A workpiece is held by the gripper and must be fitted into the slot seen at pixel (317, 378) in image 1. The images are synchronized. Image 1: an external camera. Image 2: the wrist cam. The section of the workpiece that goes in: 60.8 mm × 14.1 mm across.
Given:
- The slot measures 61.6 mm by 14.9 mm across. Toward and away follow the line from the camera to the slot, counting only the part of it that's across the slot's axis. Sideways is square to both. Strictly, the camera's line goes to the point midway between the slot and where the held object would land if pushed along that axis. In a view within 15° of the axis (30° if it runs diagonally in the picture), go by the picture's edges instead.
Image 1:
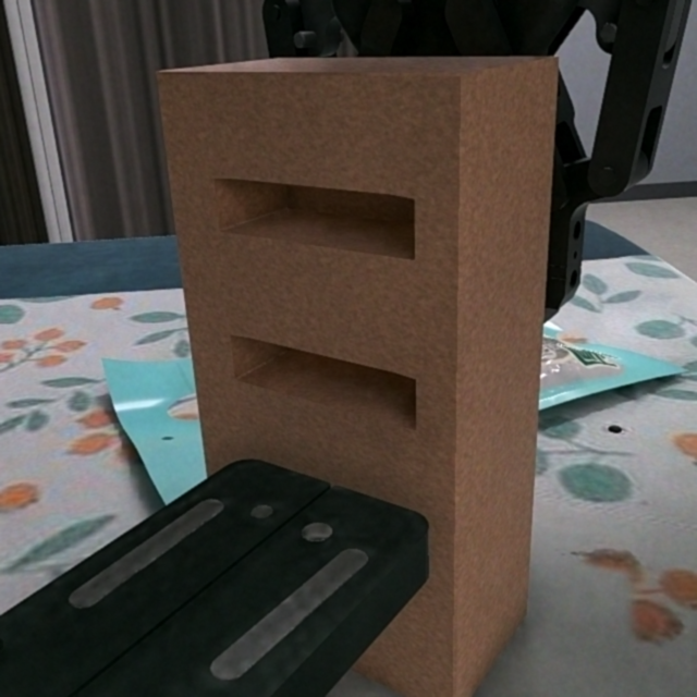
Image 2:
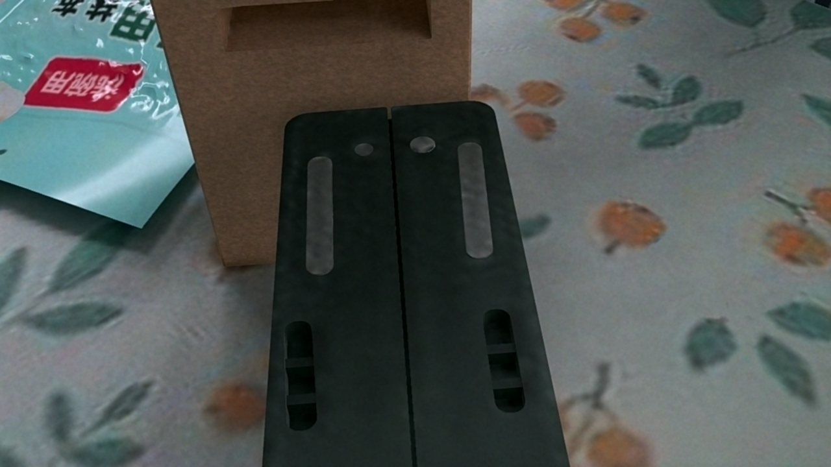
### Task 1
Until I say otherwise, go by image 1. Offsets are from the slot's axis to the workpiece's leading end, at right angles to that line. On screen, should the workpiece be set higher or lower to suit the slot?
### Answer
higher
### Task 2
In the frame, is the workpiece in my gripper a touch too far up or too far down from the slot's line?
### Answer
down
